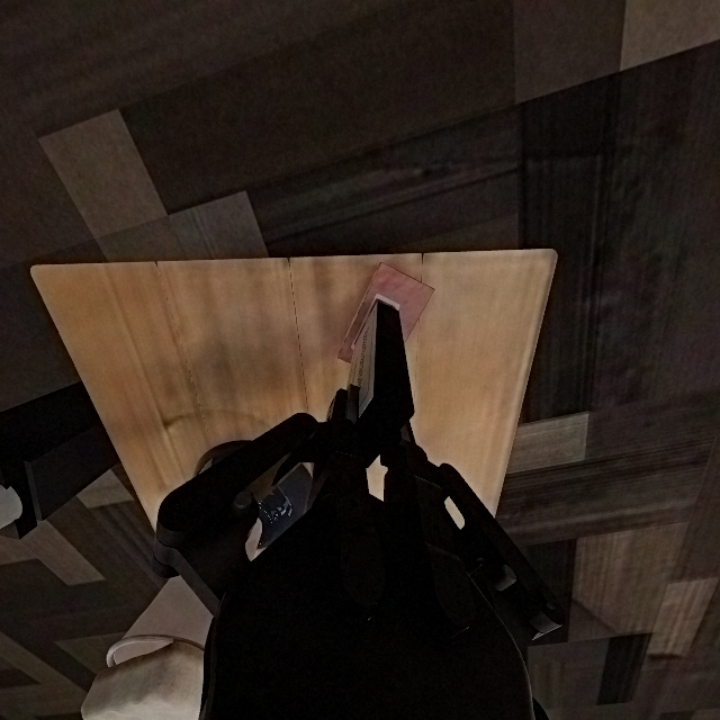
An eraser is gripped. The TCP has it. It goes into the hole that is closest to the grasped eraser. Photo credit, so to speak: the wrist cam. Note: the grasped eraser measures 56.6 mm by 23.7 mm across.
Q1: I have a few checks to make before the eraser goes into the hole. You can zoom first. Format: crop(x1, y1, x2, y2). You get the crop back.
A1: crop(250, 260, 480, 490)
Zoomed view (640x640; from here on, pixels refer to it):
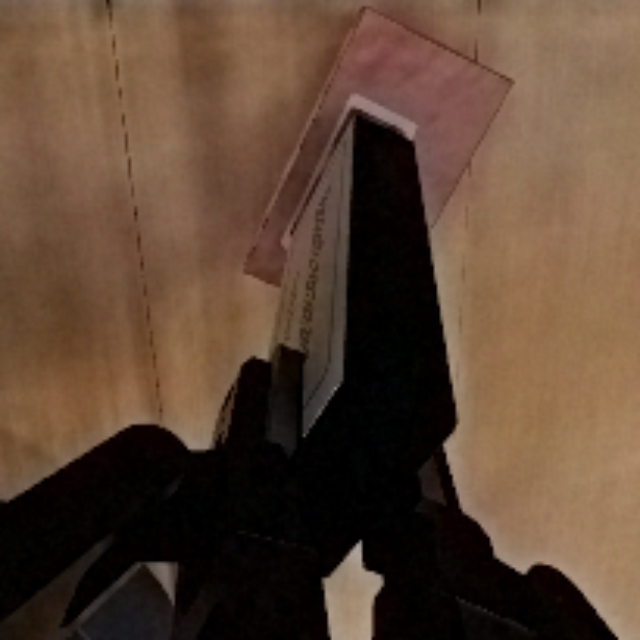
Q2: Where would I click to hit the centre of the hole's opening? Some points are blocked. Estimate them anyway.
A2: (346, 187)
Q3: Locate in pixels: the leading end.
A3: (349, 192)
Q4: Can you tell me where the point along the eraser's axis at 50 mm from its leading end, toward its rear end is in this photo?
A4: (345, 265)
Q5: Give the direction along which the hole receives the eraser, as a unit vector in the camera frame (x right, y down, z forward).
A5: [0.01, -0.35, 0.94]
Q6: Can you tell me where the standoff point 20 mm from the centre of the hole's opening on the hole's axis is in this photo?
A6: (349, 199)
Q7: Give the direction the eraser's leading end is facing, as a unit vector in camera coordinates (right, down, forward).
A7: [0.08, -0.55, 0.83]
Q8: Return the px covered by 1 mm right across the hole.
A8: 2.6
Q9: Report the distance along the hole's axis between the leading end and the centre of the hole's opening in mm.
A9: Can't tell exactly from nearly end-on: about 7 to 34 mm. A side view would settle it.
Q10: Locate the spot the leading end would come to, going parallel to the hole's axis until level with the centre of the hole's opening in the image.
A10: (347, 183)
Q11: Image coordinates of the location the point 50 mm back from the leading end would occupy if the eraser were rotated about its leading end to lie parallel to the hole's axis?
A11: (358, 230)
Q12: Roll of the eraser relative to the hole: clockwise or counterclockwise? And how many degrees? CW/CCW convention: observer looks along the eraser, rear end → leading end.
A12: 0°
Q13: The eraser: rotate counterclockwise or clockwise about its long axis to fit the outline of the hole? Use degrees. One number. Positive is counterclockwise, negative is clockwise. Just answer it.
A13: 0
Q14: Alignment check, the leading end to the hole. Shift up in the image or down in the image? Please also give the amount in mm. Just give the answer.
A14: down, 1.6 mm
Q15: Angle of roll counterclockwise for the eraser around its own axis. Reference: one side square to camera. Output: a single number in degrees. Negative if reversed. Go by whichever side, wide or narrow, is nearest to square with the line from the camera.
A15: -24
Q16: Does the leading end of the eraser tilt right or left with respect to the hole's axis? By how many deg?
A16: right, 4°
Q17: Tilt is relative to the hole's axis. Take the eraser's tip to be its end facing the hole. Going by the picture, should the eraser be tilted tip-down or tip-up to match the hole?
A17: tip-down
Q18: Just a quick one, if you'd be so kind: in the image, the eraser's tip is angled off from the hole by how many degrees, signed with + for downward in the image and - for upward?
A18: -13°
